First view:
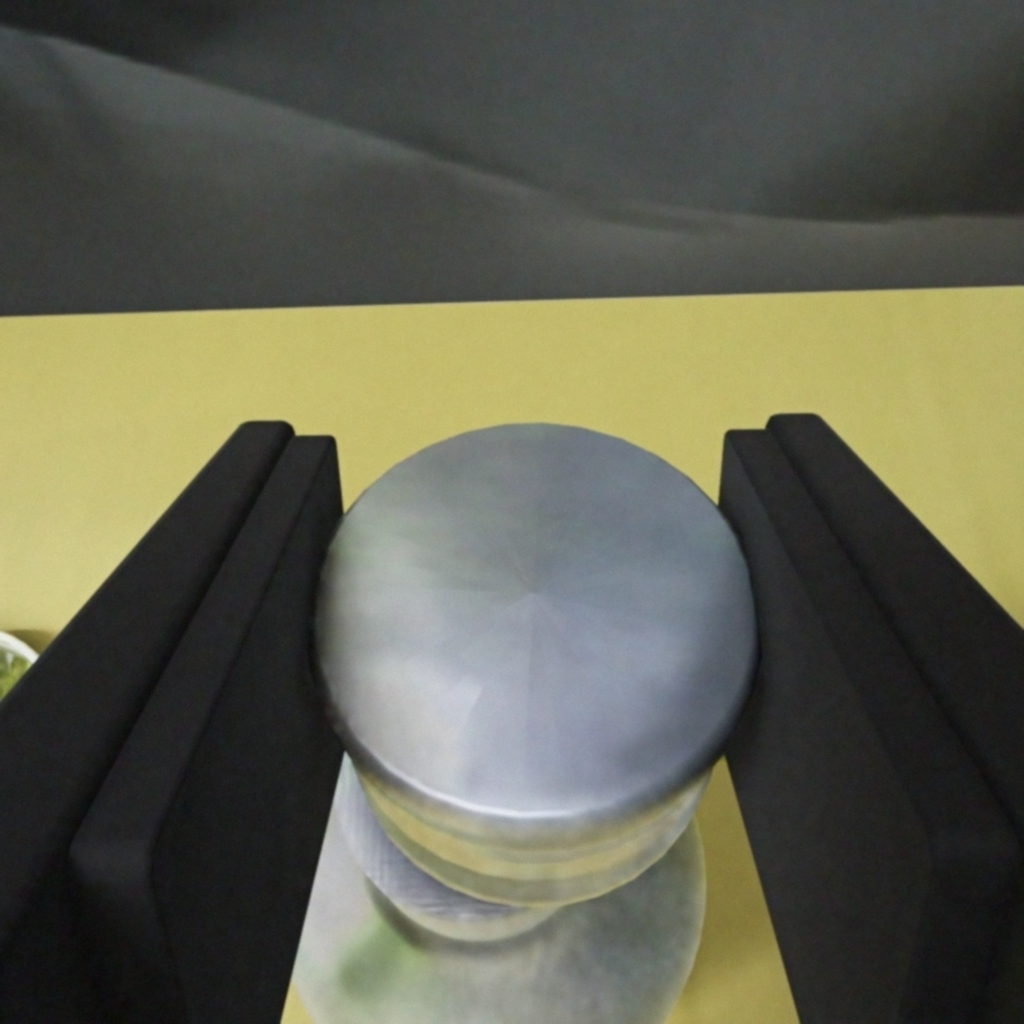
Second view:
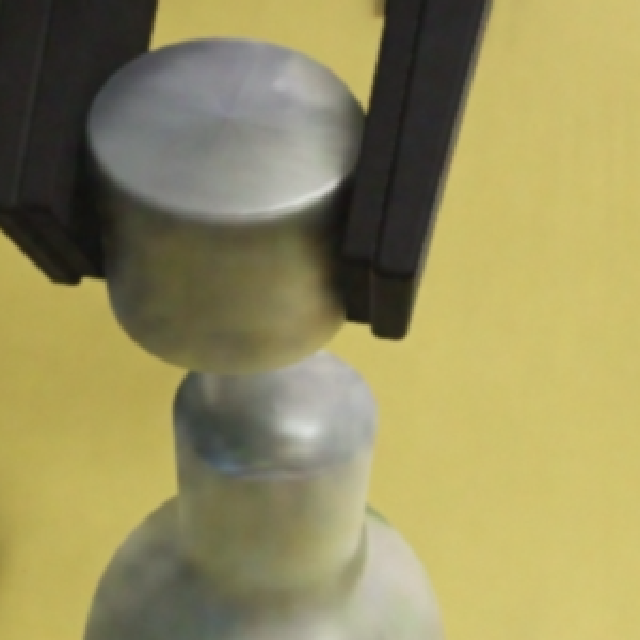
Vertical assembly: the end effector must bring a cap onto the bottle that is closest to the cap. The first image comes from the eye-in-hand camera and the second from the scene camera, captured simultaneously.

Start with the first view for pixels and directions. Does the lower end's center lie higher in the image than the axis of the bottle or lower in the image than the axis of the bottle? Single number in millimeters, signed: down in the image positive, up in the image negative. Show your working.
Lower end at [532, 722], bottle at [471, 771]
Gap along the axis ≈ 18.0 mm
Pushed straight on, it lands at [531, 775]
Its miss has a component of 3.6 px down in the image
Scale that way ≈ 10.3 px/mm
Offset = 3.6 / 10.3 = 0.3 mm
Answer: 0.3

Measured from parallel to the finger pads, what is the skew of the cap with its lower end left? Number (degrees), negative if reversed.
0

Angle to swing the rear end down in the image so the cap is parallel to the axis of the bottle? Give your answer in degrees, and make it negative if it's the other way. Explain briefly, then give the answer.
Lower end at [532, 722]
20 mm back along its center line: [533, 610]
If it were straight, that would be at [534, 632]
The difference has a component of 22.3 px up in the image
At about 14.6 px/mm, that's 22.3 / 14.6 = 1.5 mm
Its rear end leans asin(1.5 / 20) = 4° that way, so its lower end points down in the image
Answer: 4
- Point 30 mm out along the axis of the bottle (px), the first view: [450, 669]
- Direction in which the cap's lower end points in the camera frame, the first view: [0.01, 0.54, 0.84]
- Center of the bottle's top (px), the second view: [275, 410]
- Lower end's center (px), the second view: [232, 289]
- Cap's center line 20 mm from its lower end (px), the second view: [228, 139]
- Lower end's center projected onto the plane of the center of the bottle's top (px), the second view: [232, 400]

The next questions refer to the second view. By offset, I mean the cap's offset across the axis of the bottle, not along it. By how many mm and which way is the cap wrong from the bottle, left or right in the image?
5.7 mm left

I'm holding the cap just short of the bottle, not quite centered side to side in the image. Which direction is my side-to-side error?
Leftward.

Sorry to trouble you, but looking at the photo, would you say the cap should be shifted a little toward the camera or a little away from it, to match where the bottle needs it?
toward

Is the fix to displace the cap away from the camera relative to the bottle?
No
